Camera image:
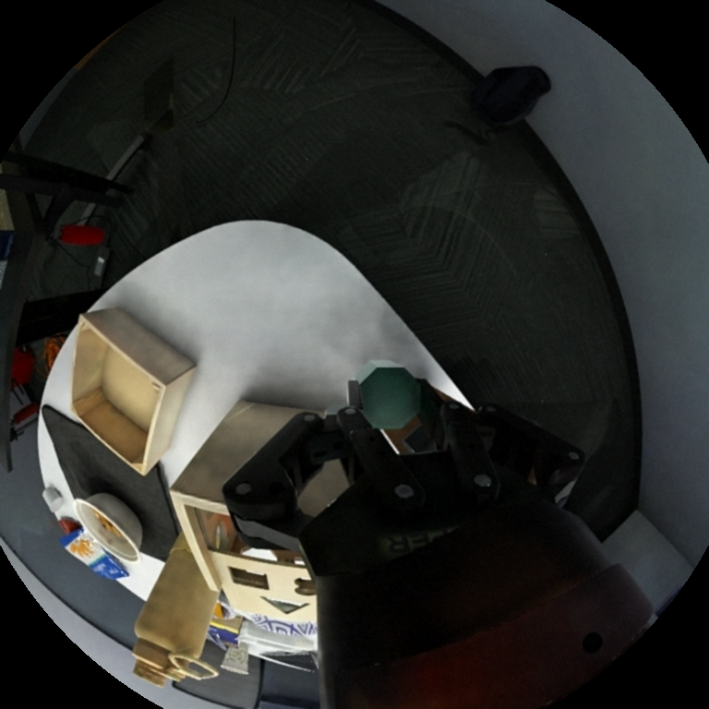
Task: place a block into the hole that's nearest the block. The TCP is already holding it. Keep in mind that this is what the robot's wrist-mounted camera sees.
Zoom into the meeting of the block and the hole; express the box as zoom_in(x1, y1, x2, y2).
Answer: zoom_in(340, 350, 540, 550)
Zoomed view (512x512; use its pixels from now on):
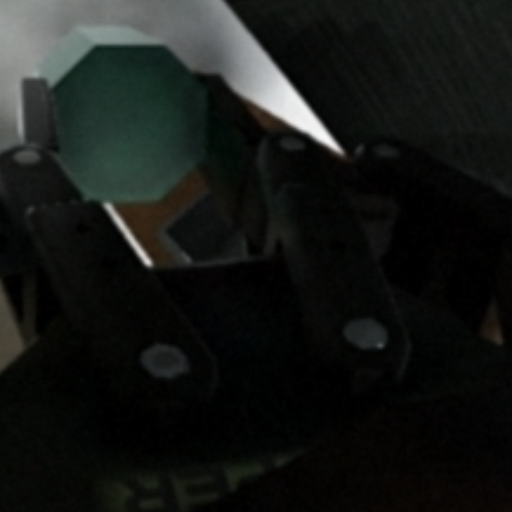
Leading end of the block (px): (164, 155)
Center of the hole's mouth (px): (246, 215)
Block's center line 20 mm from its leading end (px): (112, 102)
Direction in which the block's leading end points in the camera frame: [0.69, 0.71, 0.11]
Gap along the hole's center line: 25.0 mm

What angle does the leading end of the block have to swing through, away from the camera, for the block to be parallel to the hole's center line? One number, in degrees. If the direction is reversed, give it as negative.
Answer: 7

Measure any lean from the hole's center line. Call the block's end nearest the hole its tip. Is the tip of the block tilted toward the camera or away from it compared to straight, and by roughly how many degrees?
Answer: Toward the camera, 7°

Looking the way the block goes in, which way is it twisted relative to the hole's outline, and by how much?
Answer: Clockwise, 3°

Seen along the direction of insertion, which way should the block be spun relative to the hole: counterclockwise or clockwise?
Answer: It should be spun counterclockwise.

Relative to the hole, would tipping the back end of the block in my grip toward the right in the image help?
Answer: Yes

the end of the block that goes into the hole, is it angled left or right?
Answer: right

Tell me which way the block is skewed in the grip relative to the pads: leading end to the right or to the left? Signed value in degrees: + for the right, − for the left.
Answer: 44

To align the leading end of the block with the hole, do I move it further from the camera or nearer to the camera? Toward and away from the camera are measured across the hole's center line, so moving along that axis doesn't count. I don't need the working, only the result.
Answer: Nearer

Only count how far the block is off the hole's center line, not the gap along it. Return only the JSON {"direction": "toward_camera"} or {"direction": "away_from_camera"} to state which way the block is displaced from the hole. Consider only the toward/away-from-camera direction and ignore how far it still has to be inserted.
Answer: {"direction": "away_from_camera"}
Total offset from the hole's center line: 11.8 mm
